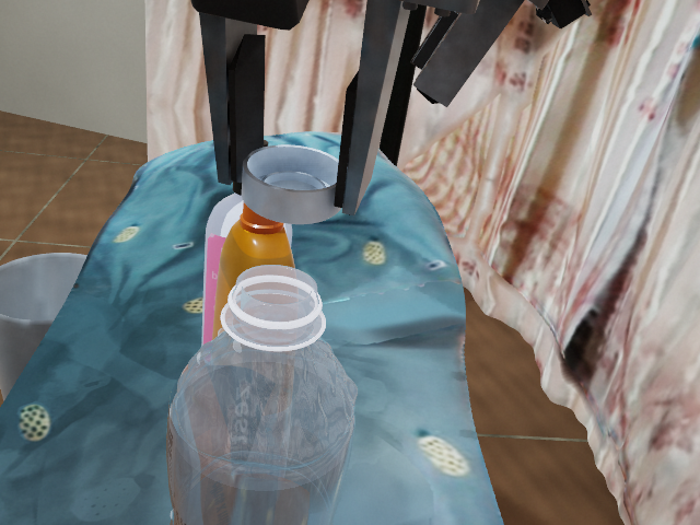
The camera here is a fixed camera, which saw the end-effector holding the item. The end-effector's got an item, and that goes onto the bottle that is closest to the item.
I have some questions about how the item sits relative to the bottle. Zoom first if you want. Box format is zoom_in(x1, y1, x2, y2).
zoom_in(170, 100, 420, 350)
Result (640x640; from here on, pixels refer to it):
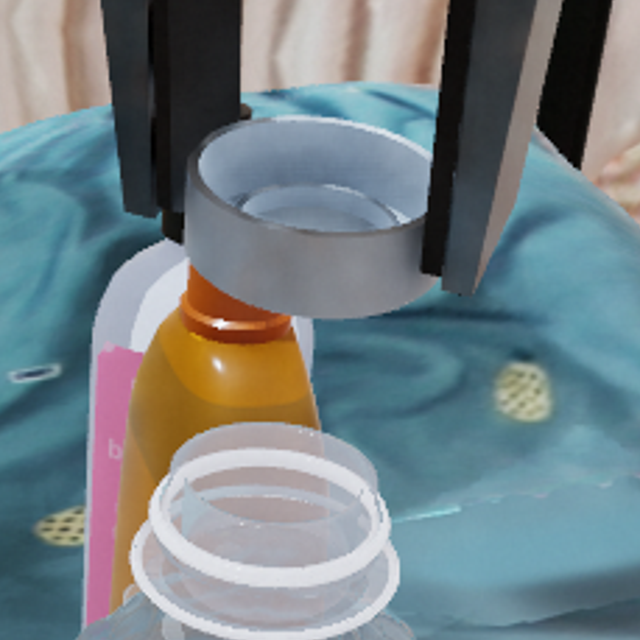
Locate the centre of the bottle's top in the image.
(275, 473)
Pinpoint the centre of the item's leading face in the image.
(314, 255)
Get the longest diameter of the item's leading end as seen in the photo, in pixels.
258
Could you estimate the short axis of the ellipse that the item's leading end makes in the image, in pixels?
126
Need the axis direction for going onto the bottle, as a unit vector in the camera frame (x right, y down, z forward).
[-0.14, 0.87, 0.47]
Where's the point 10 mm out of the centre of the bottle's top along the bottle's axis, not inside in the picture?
(281, 413)
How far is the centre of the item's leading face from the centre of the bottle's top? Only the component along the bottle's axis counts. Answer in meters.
0.0362 m
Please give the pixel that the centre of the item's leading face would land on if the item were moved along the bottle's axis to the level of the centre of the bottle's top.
(290, 486)
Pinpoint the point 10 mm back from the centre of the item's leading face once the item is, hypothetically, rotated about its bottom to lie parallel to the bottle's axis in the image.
(321, 184)
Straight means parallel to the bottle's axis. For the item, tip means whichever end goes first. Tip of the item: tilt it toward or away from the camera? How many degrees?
Toward, 6°
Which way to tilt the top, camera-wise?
Away from the camera.
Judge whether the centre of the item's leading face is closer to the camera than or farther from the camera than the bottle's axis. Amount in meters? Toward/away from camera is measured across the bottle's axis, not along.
0.0033 m closer
